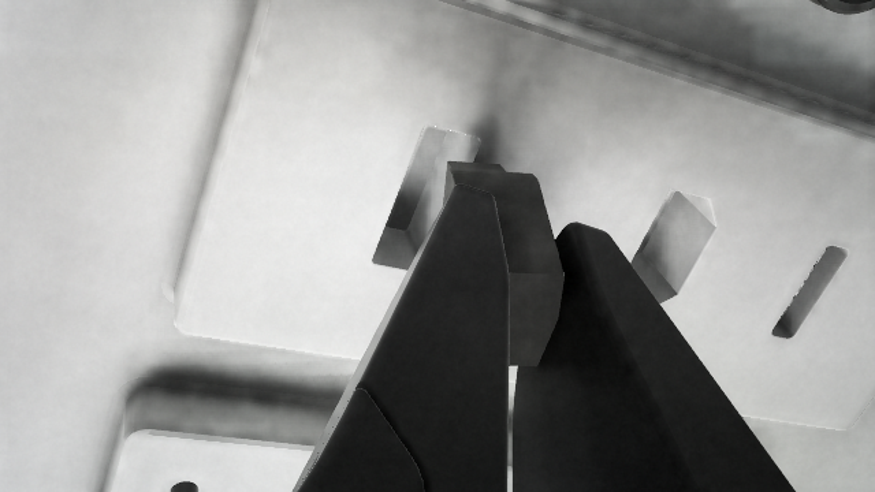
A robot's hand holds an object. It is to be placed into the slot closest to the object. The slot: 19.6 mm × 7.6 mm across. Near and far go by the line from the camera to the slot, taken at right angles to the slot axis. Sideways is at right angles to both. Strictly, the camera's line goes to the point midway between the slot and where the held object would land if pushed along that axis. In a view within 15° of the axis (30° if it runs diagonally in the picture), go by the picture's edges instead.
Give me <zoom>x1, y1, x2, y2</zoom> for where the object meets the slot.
<zoom>230, 0, 700, 470</zoom>
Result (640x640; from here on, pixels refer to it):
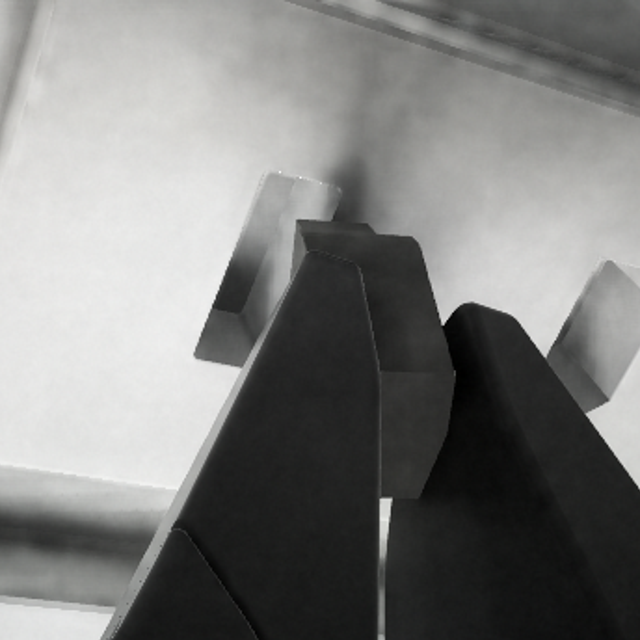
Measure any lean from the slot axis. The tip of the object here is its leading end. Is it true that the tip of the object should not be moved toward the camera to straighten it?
No
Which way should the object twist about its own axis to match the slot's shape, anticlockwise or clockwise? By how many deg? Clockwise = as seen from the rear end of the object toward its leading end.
Clockwise, 13°
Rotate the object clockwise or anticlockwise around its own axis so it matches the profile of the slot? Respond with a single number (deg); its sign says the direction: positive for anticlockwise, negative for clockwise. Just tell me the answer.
-13
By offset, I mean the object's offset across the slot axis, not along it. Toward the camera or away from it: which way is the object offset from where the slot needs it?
Away
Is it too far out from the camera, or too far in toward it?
Too far out from the camera, 5.0 mm.
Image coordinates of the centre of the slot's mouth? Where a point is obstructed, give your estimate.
x=266, y=276
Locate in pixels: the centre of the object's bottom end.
x=321, y=320
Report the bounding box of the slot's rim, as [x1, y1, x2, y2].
[192, 169, 344, 372]
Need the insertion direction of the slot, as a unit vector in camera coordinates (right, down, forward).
[-0.25, -0.52, 0.82]
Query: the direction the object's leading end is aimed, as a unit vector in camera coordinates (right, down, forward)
[-0.14, -0.33, 0.93]
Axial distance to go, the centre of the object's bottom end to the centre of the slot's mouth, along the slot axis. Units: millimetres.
3.0 mm
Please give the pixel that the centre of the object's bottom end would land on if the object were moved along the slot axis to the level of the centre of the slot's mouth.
x=312, y=304
